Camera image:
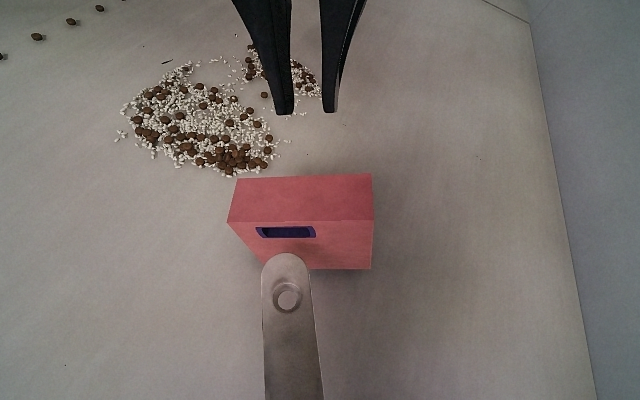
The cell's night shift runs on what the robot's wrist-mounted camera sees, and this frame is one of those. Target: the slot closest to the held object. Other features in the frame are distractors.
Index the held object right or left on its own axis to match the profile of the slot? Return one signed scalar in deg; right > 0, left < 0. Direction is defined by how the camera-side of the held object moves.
-11
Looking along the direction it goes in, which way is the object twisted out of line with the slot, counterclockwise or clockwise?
It's twisted 11° clockwise out of line.
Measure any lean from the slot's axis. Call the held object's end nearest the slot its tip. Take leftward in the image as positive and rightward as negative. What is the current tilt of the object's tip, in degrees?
11°
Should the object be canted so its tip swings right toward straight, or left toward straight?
Right
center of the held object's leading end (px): (283, 254)
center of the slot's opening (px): (286, 232)
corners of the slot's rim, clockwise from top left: (260, 228), (307, 227), (311, 236), (266, 237)
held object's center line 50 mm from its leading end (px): (292, 362)
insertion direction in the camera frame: [0.05, -0.85, 0.53]
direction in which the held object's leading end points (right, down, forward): [-0.14, -0.84, 0.52]
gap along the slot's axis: 13 mm
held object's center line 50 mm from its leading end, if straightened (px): (270, 363)
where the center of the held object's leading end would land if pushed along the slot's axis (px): (286, 232)
